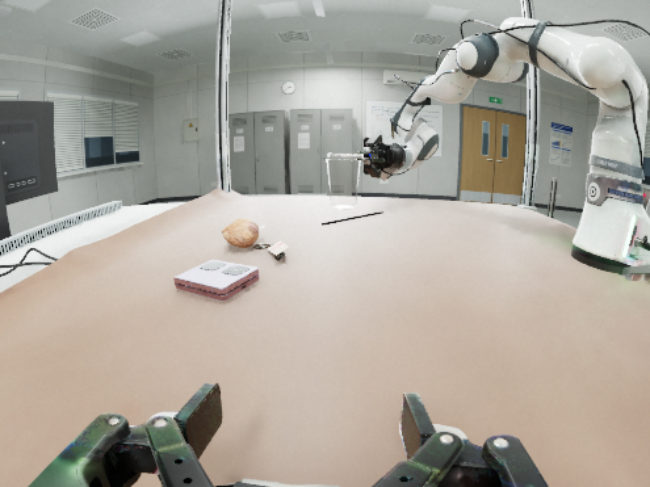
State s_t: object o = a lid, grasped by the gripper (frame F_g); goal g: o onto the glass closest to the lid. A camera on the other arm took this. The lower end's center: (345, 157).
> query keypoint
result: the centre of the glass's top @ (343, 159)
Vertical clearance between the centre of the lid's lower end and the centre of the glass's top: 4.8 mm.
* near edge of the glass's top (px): (343, 159)
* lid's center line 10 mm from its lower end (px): (345, 154)
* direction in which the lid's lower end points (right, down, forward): [-0.02, 0.94, 0.35]
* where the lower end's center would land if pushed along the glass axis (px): (345, 159)
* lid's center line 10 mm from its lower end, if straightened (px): (345, 154)
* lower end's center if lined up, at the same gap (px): (343, 157)
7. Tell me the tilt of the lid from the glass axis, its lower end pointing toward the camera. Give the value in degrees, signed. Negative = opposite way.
-0.6
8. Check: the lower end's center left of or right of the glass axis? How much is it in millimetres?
Can't tell exactly from this view: somewhere between 1.0 mm right and 16.0 mm right. I'd look again from closer, or from another side.
